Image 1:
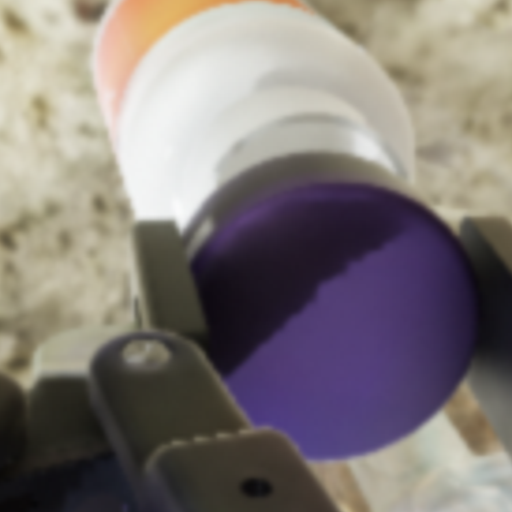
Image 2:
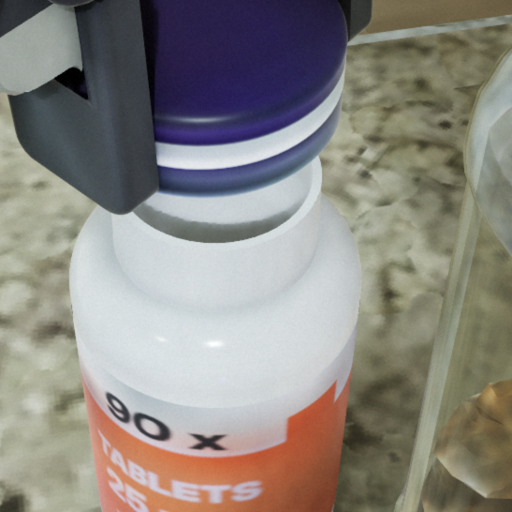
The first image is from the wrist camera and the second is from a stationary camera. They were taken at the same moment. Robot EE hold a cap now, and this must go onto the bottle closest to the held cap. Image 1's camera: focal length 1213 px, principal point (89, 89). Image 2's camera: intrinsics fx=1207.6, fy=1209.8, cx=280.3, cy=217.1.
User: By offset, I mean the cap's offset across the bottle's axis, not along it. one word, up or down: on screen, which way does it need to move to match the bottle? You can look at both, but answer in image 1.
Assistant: up

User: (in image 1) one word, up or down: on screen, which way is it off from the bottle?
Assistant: down

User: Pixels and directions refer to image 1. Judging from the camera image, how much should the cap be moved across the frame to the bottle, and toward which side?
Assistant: 4 mm toward the right

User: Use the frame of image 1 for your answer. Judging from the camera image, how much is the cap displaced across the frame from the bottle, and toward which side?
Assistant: 4 mm toward the left

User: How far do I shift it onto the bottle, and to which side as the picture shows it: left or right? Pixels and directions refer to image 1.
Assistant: 4 mm to the right
